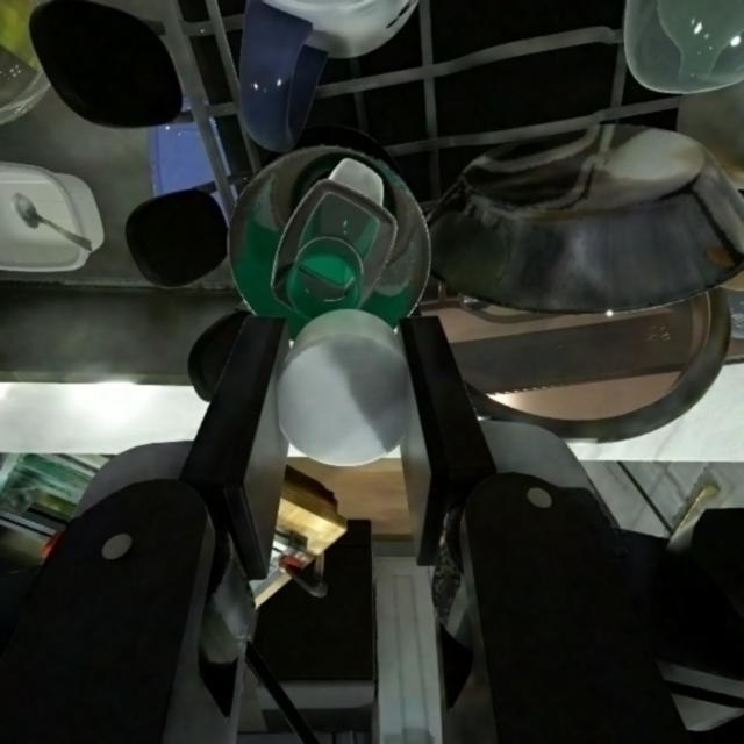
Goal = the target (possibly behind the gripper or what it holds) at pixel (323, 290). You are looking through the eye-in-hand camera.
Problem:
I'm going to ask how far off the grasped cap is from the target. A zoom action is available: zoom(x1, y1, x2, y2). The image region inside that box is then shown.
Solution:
zoom(220, 170, 520, 470)
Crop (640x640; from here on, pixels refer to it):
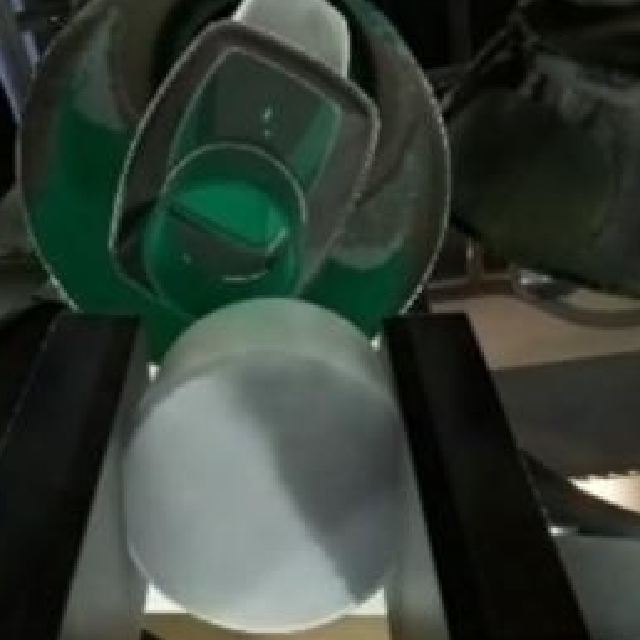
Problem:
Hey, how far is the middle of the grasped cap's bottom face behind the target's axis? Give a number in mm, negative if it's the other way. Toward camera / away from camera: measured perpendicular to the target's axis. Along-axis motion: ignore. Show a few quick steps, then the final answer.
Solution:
Leading end at [274, 420], target at [222, 258]
Gap along the axis ≈ 35.7 mm
Pushed straight on, it lands at [283, 277]
Its miss has a component of 8.9 px away from the viewer
Scale that way ≈ 7.37 px/mm
Offset = 8.9 / 7.37 = 1.2 mm
=> 1.2
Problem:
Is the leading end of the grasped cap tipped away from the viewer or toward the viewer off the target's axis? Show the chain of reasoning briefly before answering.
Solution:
If it were straight, the grasped cap would be seen about 31° from end-on
It's seen about 20° from end-on
Its rear end leans 31 - 20 = 11° toward the viewer, so its leading end points away from the viewer
=> Away
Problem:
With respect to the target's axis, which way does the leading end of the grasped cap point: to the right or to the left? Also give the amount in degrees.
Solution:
1° right
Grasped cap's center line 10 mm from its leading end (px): [271, 461]
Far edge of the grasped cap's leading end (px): [255, 530]
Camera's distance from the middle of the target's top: 11.1 cm
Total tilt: 11°
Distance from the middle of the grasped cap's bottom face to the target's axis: 8.2 mm
